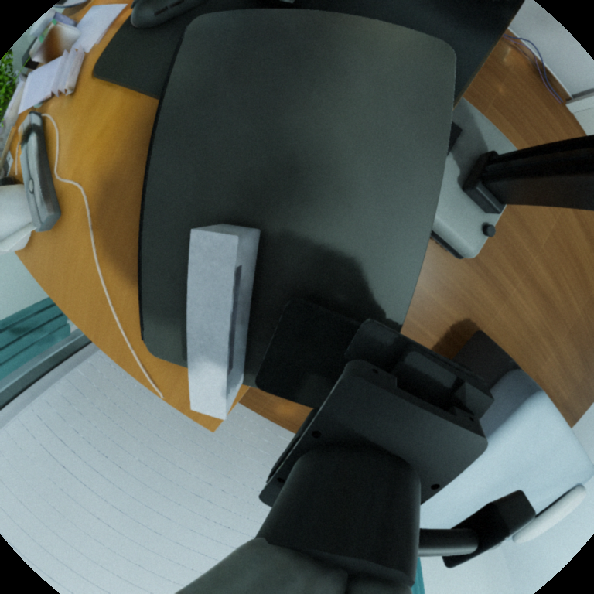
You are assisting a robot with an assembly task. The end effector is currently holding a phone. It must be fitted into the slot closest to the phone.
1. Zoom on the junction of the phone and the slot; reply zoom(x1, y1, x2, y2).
zoom(160, 230, 370, 440)
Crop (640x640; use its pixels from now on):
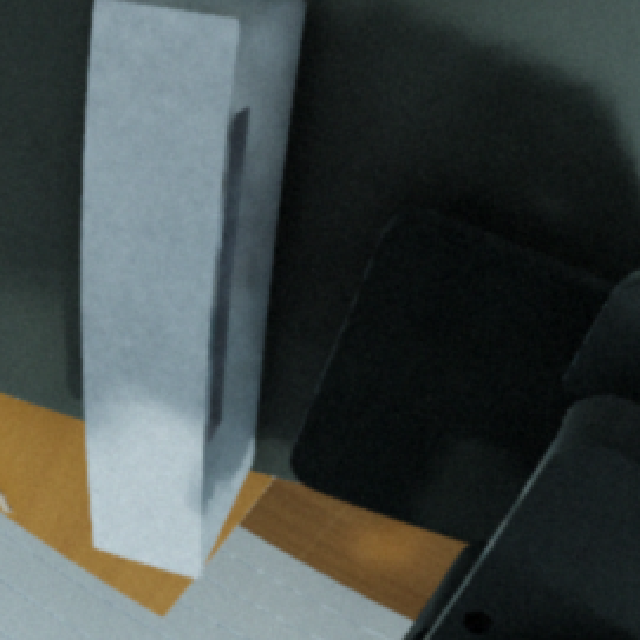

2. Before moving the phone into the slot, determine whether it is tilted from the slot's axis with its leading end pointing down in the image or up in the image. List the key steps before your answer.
Leading end at [333, 348]
50 mm back along its center line: [538, 425]
If it were straight, that would be at [555, 392]
The difference has a component of 36.2 px down in the image
At about 4.39 px/mm, that's 36.2 / 4.39 = 8.2 mm
Its tail end leans asin(8.2 / 50) = 9° that way, so its leading end points up in the image
Final answer: up

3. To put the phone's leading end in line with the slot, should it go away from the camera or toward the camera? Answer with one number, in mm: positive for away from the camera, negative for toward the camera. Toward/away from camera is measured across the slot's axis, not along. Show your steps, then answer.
Leading end at [333, 348], slot at [224, 287]
Gap along the axis ≈ 23.5 mm
Pushed straight in, it lands at [232, 325]
Its miss has a component of 15.9 px away from the camera
Scale that way ≈ 1.12 px/mm
Offset = 15.9 / 1.12 = 14.2 mm
Final answer: -14.2

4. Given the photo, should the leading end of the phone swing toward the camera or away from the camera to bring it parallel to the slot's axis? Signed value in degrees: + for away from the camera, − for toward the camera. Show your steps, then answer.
If it were straight, the phone would be seen about 84° from end-on
It's seen about 92° from end-on
Its tail end leans 92 - 84 = 8° away from the camera, so its leading end points toward the camera
Final answer: +8
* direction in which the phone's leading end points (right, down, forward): [-0.92, -0.38, -0.07]
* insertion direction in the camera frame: [-0.98, -0.20, 0.04]
